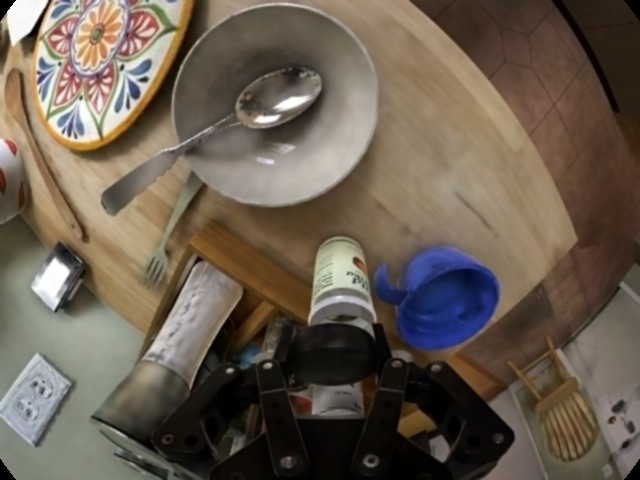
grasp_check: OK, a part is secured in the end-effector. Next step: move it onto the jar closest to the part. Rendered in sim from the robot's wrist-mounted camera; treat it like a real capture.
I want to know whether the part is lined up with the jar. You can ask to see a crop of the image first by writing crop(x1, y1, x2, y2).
crop(250, 250, 400, 400)
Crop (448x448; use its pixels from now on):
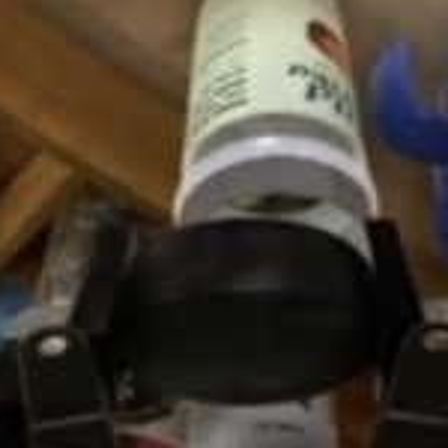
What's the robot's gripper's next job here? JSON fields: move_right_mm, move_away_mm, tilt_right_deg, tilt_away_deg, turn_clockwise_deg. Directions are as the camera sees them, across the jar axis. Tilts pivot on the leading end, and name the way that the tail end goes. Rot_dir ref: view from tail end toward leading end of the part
{"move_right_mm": 6.4, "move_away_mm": 6.5, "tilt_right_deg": 0, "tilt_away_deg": -9, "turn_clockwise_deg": 0}
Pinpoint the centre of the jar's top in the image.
(277, 263)
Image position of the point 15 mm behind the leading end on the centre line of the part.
(247, 355)
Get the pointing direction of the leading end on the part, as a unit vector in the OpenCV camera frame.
[0.03, -0.58, 0.81]
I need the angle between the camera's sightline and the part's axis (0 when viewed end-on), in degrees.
59°
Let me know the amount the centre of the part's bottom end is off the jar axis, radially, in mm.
9 mm
